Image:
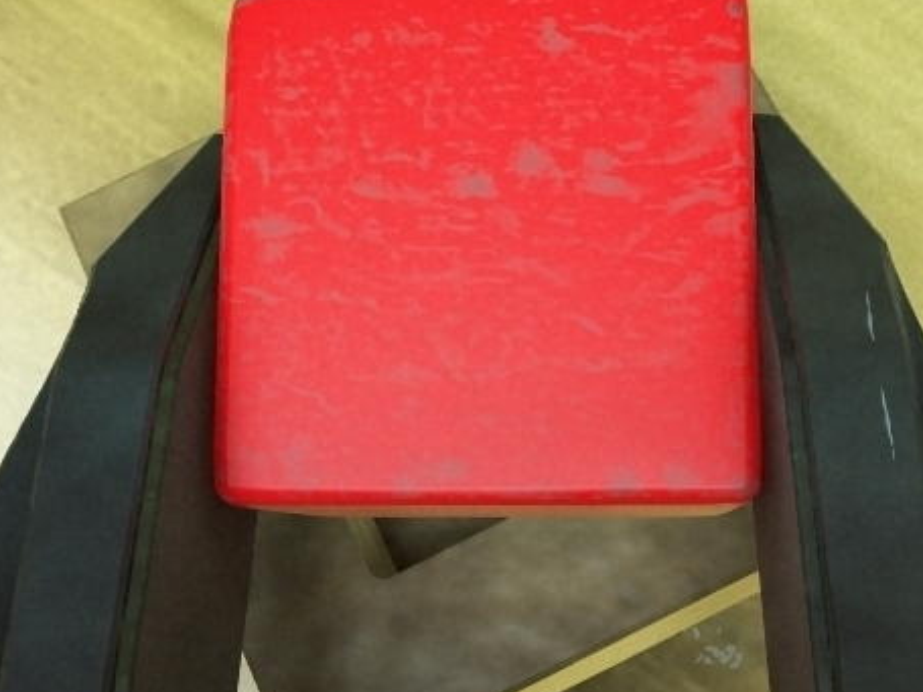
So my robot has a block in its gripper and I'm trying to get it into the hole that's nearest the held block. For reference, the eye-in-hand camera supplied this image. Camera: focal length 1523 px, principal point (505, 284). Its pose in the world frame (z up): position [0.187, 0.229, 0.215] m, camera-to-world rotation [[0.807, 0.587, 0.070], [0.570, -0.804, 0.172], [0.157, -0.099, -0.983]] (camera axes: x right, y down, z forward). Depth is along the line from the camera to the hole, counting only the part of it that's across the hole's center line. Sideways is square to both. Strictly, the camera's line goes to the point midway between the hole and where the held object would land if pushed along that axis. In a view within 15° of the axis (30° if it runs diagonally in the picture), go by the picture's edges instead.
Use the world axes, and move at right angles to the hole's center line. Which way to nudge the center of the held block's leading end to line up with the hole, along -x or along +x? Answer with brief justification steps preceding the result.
Move right ≈ -4.2 mm, along [0.53, 0.83, 0.17]
Move farther from the camera ≈ 3.4 mm, along [-0.79, 0.55, -0.25]
x: -4.2 × 0.53 + 3.4 × -0.79 = -4.9 mm
Answer: -x
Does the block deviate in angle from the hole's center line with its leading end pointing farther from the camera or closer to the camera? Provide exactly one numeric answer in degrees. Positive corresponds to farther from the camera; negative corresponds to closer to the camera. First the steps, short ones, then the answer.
If it were straight, the block would be seen about 16° from end-on
It's seen about 9° from end-on
Its back end leans 16 - 9 = 7° closer to the camera, so its leading end points farther from the camera
Answer: 7
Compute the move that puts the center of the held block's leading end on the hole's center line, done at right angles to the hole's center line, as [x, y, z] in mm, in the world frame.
[-4.9, -1.6, -1.6]
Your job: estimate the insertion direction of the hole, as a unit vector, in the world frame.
[0.30, 0.00, -0.95]
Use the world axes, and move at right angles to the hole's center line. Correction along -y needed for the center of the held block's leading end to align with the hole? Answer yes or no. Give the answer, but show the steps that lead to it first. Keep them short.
Move right ≈ -4.2 mm, along [0.53, 0.83, 0.17]
Move farther from the camera ≈ 3.4 mm, along [-0.79, 0.55, -0.25]
y: -4.2 × 0.83 + 3.4 × 0.55 = -1.6 mm
Answer: yes
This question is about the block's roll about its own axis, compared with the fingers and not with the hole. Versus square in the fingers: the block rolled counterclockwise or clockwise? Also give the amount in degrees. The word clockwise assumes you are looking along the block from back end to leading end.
1 degree clockwise
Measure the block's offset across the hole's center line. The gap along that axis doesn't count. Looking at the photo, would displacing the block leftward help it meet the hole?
Yes
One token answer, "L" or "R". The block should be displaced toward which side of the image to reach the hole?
L
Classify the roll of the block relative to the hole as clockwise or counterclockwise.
clockwise
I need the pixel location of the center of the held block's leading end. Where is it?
(515, 313)
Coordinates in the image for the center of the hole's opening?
(472, 315)
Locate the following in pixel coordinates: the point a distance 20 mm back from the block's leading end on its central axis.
(502, 278)
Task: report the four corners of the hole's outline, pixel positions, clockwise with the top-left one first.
(218, 235), (561, 67), (743, 400), (375, 584)
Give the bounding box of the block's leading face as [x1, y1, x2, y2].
[311, 115, 723, 517]
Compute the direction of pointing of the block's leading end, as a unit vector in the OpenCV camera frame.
[0.07, 0.17, 0.98]
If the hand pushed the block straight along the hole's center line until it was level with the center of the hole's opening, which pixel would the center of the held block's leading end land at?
(521, 329)
